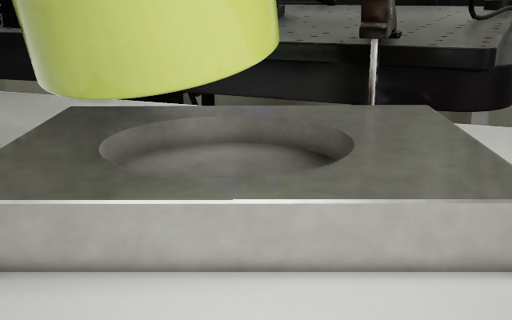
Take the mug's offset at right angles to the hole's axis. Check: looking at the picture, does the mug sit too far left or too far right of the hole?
Too far left

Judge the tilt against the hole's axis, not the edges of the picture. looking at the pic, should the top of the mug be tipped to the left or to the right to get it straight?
right

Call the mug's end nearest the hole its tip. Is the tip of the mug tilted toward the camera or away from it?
away

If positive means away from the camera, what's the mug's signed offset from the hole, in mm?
+13.1 mm
